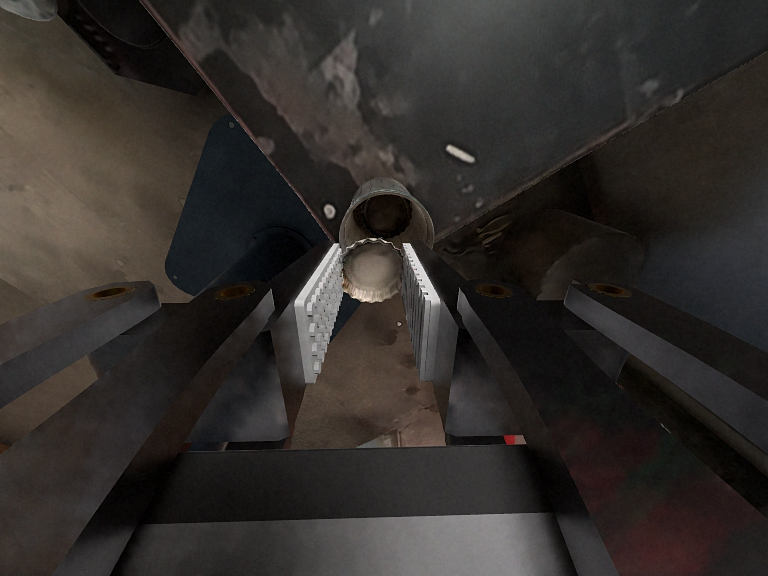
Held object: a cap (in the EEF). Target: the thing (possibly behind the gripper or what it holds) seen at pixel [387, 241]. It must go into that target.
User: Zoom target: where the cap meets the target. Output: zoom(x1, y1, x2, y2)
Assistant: zoom(270, 140, 480, 350)
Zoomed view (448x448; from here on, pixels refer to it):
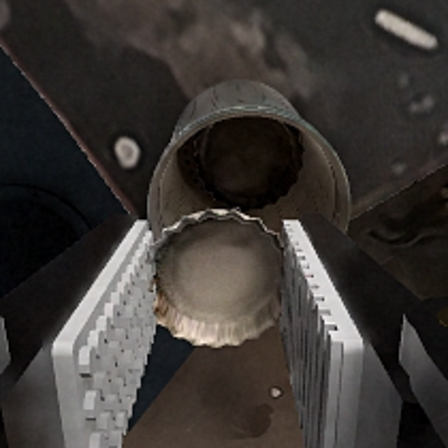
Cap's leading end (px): (218, 268)
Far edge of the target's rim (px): (254, 302)
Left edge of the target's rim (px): (151, 222)
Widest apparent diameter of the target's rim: 198 px
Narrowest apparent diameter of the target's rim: 189 px
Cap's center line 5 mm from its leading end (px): (218, 282)
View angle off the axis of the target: 19.4 degrees
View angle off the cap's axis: 29.8 degrees
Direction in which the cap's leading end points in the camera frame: [-0.03, -0.57, 0.82]
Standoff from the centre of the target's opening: 1.3 mm
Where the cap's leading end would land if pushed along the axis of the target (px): (218, 266)

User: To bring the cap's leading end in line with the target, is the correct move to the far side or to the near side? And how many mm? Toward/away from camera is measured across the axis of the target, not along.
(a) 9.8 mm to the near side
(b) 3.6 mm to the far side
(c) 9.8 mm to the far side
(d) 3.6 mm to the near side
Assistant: a

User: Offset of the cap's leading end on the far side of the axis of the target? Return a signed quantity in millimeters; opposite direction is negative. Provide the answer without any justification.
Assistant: 9.8

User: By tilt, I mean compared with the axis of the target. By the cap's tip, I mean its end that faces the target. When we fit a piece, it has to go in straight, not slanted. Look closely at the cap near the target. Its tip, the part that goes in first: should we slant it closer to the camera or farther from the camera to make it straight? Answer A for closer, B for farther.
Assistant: B

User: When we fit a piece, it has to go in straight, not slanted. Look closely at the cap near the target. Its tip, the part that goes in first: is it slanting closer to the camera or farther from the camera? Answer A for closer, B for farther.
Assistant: A

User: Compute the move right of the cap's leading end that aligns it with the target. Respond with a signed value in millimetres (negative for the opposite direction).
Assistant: 6.7

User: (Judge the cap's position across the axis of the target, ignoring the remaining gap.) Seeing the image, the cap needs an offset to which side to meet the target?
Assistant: The right
